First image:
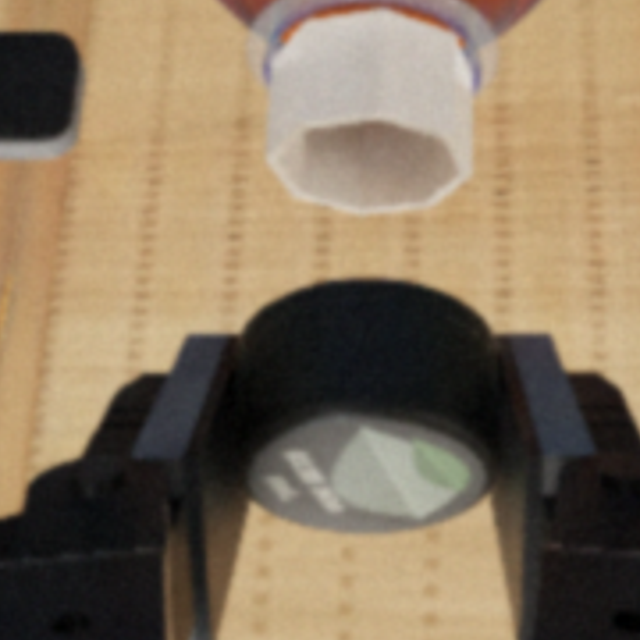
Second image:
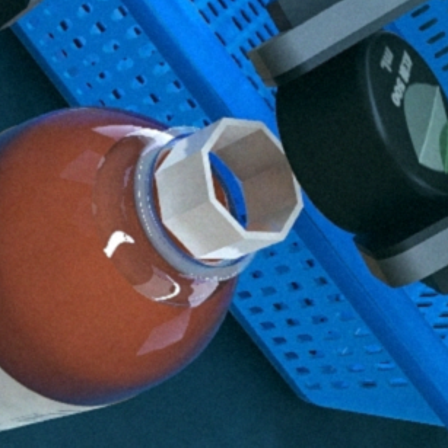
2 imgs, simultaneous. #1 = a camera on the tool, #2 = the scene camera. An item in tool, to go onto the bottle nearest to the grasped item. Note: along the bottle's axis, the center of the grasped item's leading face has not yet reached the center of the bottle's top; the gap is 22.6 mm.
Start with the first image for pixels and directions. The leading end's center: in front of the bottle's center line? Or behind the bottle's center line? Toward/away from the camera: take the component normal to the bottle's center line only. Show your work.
The first image: leading end at (367, 352), bottle at (370, 168)
The second image: leading end at (329, 149), bottle at (253, 179)
Let g be the gap along the axis, d the offset away from the first image's camera, and s the offset to the right in the first image
s ≈ 0.3 mm
In the first image it looks 21.6 mm out along the axis: 0.87 g + 0.49 d = 21.6
In the second image it looks 13.6 mm out along the axis: 0.73 g - 0.68 d + 0.08 s = 13.6
Solving: g = 22.5 mm, d = 4.2 mm
Answer: behind
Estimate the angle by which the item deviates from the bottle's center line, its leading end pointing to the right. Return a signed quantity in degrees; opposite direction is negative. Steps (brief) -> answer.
Leading end at (367, 352)
10 mm back along its center line: (367, 426)
If it were straight, that would be at (364, 433)
The difference has a component of 2.4 px to the right
At about 8.73 px/mm, that's 2.4 / 8.73 = 0.3 mm
Its rear end leans asin(0.3 / 10) = 2° that way, so its leading end points to the left
Answer: -2
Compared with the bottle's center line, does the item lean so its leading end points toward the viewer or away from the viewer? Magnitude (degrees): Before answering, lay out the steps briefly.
Leading end at (367, 352)
10 mm back along its center line: (367, 426)
If it were straight, that would be at (364, 433)
The difference has a component of 5.6 px toward the viewer
At about 2.64 px/mm, that's 5.6 / 2.64 = 2.1 mm
Its rear end leans asin(2.1 / 10) = 12° that way, so its leading end points away from the viewer
Answer: 12° away
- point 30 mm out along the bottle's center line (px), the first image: (362, 401)
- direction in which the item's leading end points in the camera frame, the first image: [-0.01, -0.83, 0.56]
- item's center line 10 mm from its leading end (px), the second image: (380, 127)
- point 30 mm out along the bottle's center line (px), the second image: (374, 124)
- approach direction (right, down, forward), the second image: [-0.57, 0.30, 0.76]
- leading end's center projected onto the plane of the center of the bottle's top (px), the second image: (241, 189)
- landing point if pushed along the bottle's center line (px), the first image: (372, 184)
